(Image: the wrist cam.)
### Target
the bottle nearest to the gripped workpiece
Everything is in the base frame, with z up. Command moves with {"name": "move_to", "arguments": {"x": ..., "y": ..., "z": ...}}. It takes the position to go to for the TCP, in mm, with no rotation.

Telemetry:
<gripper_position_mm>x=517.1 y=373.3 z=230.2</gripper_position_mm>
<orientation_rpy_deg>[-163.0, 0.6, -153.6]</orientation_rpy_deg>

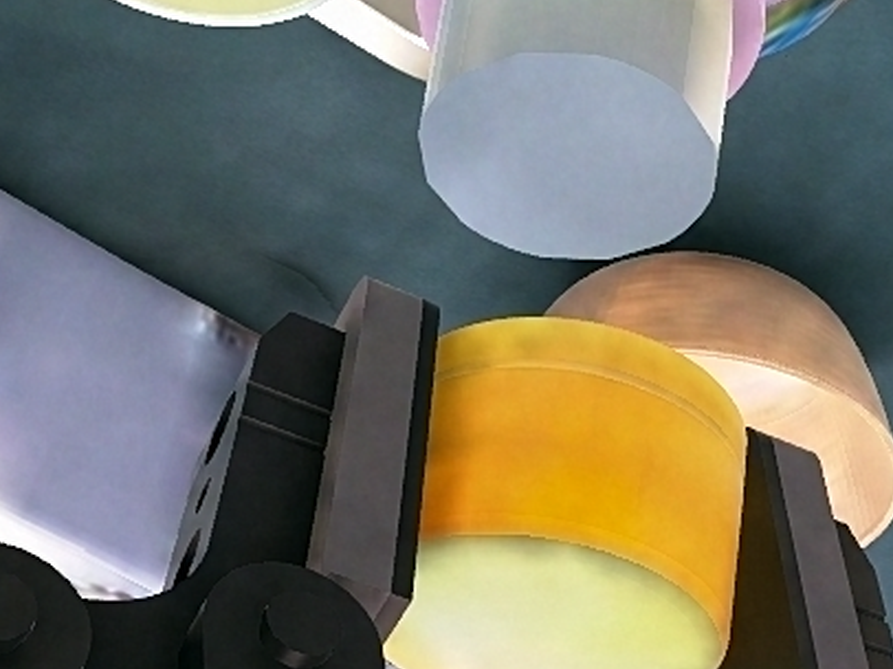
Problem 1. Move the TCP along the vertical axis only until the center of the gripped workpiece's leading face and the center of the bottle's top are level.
{"name": "move_to", "arguments": {"x": 517.1, "y": 373.3, "z": 212.2}}

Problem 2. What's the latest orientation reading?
[-163.0, 0.6, -153.6]
